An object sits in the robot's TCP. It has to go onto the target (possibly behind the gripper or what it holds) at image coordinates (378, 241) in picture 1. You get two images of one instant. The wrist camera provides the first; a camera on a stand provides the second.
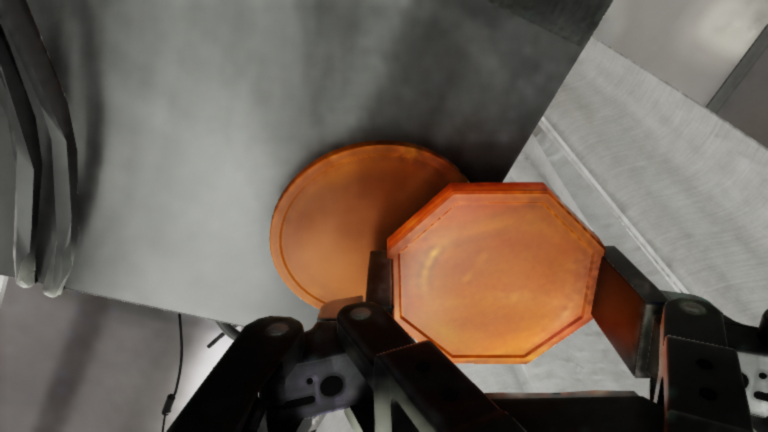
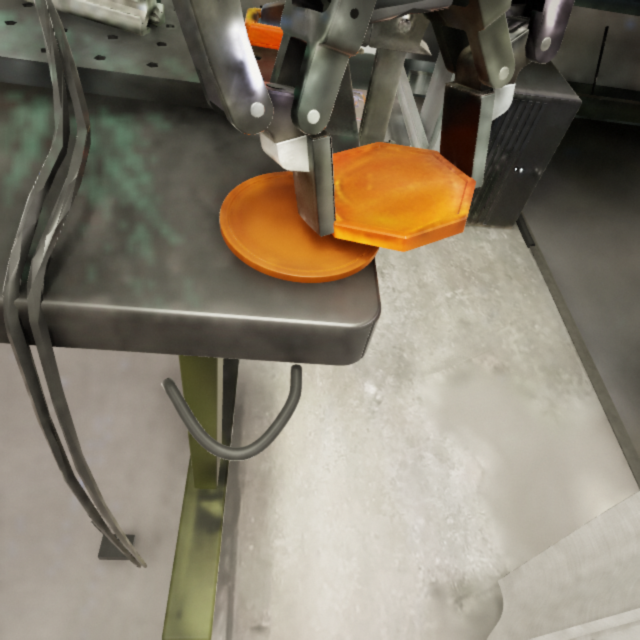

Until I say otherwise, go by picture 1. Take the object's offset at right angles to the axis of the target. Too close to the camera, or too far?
Too far.
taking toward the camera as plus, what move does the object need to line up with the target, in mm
+17.9 mm
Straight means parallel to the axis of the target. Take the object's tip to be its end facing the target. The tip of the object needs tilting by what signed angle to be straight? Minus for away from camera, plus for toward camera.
+7°
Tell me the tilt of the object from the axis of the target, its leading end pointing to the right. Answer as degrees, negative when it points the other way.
6
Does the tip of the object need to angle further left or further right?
Further left
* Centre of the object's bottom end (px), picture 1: (489, 273)
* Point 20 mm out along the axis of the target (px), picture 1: (386, 282)
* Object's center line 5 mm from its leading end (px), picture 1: (492, 282)
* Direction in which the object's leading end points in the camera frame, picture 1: [0.01, -0.47, 0.88]
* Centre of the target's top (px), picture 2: (302, 218)
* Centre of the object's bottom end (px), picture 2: (389, 198)
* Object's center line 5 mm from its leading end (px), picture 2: (390, 188)
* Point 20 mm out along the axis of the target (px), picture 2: (309, 176)
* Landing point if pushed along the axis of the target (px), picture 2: (383, 217)
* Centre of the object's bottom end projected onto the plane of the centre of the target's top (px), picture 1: (481, 254)
